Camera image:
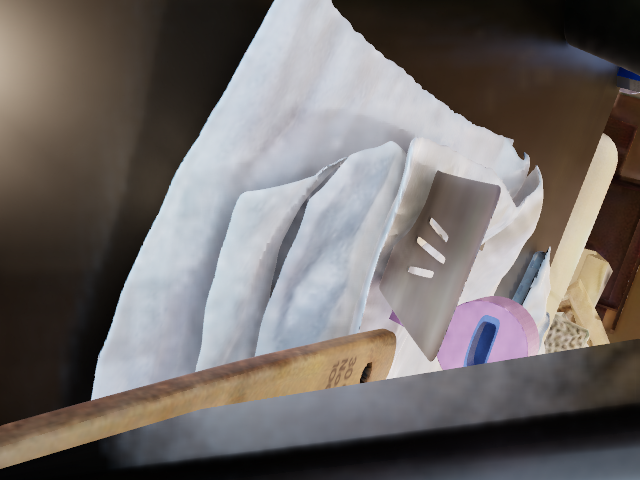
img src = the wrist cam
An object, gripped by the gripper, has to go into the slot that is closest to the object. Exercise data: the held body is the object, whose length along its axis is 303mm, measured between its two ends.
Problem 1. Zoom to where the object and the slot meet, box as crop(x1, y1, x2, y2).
crop(210, 150, 540, 480)
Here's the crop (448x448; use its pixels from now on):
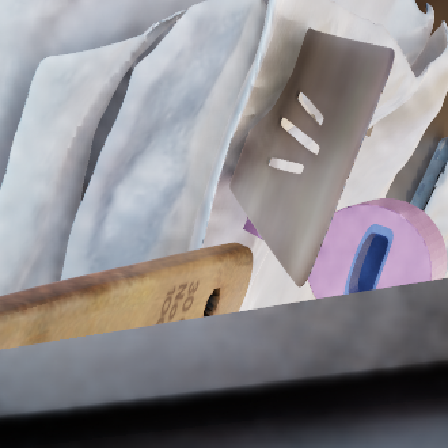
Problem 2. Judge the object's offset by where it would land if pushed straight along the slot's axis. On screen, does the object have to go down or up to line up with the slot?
Down
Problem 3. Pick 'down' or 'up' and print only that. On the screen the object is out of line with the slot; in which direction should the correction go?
down
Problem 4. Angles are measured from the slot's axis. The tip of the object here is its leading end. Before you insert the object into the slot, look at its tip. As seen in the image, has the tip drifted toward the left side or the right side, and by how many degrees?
The right side, 1.8 degrees
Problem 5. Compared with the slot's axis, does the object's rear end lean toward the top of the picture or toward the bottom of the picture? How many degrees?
Up, 0.5 deg
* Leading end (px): (234, 286)
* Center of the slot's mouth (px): (366, 267)
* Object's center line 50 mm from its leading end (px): (133, 321)
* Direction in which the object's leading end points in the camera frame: [0.44, 0.01, 0.90]
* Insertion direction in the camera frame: [0.42, 0.00, 0.91]
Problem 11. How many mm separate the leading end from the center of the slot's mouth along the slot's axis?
Hard to tell from nearly end-on: probably 87 to 122 mm. A side view would help.
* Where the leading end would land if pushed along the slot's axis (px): (344, 241)
